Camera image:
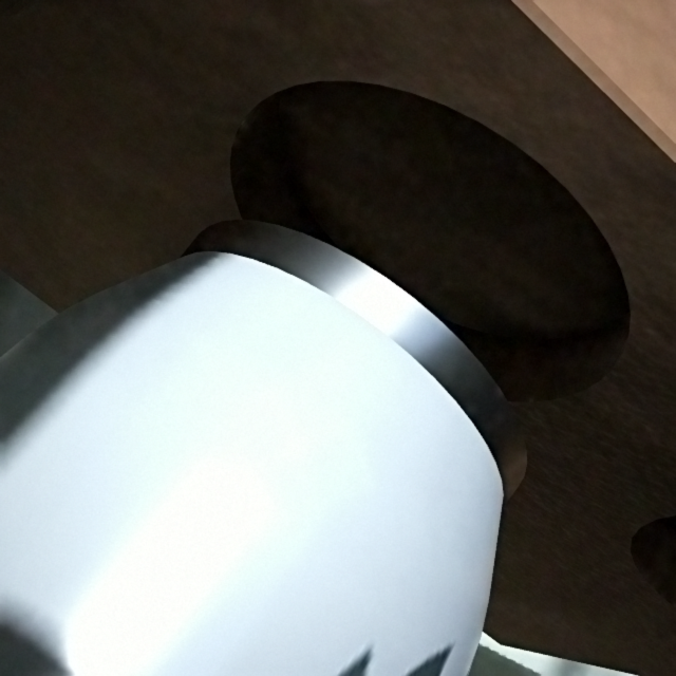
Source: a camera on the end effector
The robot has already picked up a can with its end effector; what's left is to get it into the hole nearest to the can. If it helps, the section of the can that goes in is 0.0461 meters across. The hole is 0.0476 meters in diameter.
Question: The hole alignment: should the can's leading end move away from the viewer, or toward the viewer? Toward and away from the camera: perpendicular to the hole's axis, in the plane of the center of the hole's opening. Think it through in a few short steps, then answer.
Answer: Leading end at (344,375), hole at (410,268)
Gap along the axis ≈ 13.8 mm
Pushed straight in, it lands at (403,282)
Its miss has a component of 15.4 px away from the viewer
Scale that way ≈ 4.8 px/mm
Offset = 15.4 / 4.8 = 3.2 mm
Answer: toward

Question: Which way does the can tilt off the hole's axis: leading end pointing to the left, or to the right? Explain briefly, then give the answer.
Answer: Leading end at (344,375)
30 mm back along its center line: (155,619)
If it were straight, that would be at (177,634)
The difference has a component of 26.5 px to the left
At about 11.2 px/mm, that's 26.5 / 11.2 = 2.4 mm
Its back end leans asin(2.4 / 30) = 5° that way, so its leading end points to the right
Answer: right

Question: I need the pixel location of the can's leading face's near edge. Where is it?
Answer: (401,288)

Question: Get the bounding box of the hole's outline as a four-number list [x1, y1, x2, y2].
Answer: [231, 81, 628, 401]

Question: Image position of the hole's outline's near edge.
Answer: (497,132)

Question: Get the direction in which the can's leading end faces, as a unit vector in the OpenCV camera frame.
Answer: [0.57, -0.70, 0.43]
